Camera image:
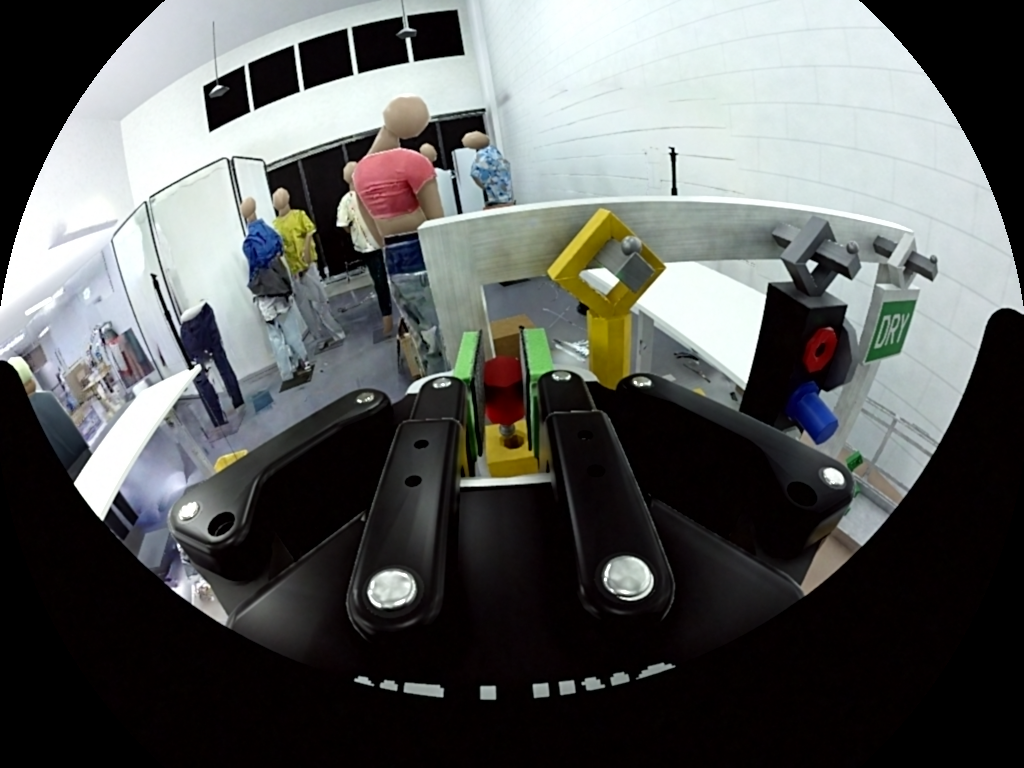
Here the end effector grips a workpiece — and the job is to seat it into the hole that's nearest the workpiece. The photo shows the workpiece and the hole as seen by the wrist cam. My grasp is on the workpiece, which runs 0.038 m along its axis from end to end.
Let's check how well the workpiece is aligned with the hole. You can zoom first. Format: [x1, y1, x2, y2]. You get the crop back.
[460, 380, 580, 500]
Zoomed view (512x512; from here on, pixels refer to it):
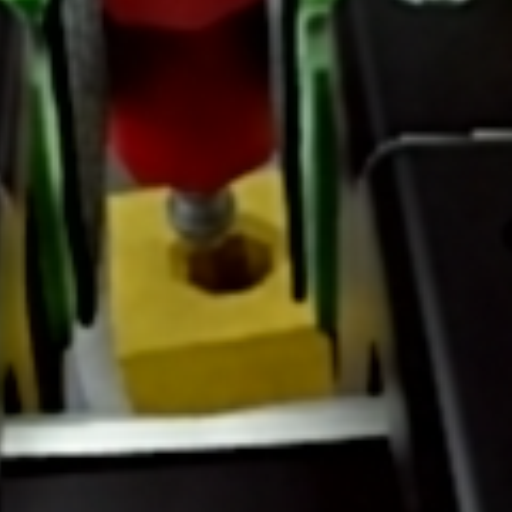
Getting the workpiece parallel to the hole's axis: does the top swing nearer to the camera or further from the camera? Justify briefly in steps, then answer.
If it were straight, the workpiece would be seen about 48° from end-on
It's seen about 37° from end-on
Its top leans 48 - 37 = 11° nearer to the camera, so its bottom points further from the camera
Answer: further
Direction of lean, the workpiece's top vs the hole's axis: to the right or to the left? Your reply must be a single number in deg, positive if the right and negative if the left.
4
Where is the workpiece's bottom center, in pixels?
(204, 237)
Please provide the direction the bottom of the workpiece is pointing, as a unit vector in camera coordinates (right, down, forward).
[0.05, 0.71, 0.71]
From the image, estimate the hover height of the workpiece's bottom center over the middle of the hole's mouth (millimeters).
2.8
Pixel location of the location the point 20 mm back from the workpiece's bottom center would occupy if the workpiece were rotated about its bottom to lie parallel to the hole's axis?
(173, 78)
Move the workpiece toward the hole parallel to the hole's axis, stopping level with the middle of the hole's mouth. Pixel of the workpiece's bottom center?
(208, 257)
